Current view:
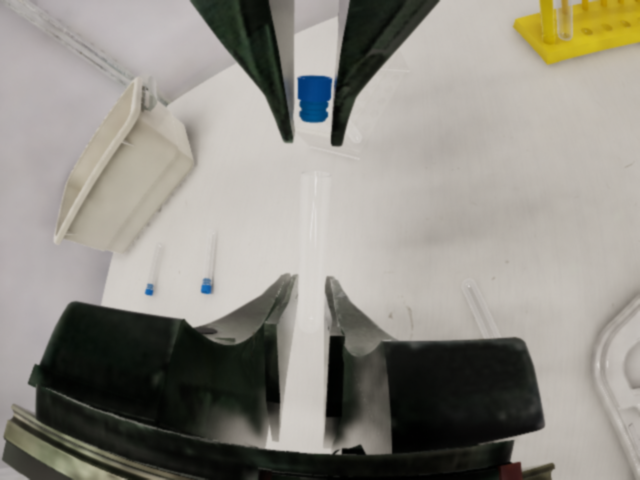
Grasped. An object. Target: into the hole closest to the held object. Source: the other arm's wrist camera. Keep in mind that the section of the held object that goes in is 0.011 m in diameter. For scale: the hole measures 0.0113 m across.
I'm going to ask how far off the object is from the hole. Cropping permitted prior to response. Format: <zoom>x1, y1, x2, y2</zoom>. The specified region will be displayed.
<zoom>220, 70, 370, 220</zoom>
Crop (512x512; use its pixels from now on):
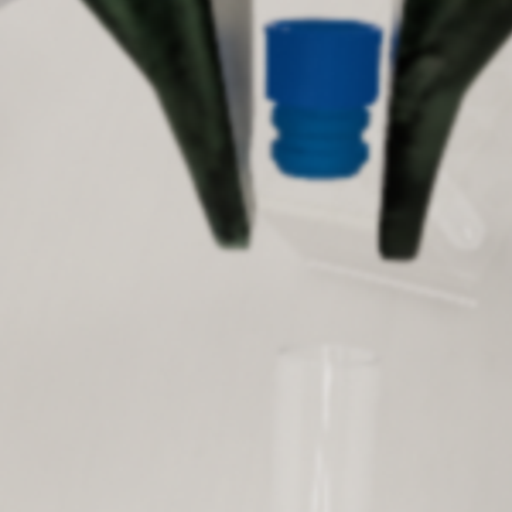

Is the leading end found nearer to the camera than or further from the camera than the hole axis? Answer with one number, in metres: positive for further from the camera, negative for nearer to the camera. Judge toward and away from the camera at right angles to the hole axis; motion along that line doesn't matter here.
+0.0004

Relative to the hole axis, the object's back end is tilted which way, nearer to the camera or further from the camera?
Nearer

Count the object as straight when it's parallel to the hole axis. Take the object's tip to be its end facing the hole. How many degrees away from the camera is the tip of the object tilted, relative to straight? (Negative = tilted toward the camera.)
14°

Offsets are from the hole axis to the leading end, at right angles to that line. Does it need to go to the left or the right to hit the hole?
right

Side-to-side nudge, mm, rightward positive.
2.0 mm

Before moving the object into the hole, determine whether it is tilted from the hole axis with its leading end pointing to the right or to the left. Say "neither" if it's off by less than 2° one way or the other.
neither

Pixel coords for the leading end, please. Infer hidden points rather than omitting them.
(318, 169)

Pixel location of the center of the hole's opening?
(328, 354)

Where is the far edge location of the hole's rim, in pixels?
(328, 345)

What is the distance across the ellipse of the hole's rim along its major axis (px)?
98 px

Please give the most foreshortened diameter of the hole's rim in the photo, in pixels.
17 px

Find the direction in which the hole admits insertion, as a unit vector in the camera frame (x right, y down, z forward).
[-0.05, 0.92, 0.38]

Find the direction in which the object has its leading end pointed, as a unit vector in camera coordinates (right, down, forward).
[-0.04, 0.81, 0.59]

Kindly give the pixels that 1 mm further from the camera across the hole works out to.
1.5

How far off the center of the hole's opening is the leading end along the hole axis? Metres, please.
0.0213 m

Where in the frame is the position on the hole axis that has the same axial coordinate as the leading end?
(337, 170)

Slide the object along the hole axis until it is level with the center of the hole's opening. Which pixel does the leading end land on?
(310, 352)

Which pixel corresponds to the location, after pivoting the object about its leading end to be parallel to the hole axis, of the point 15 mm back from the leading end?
(325, 39)
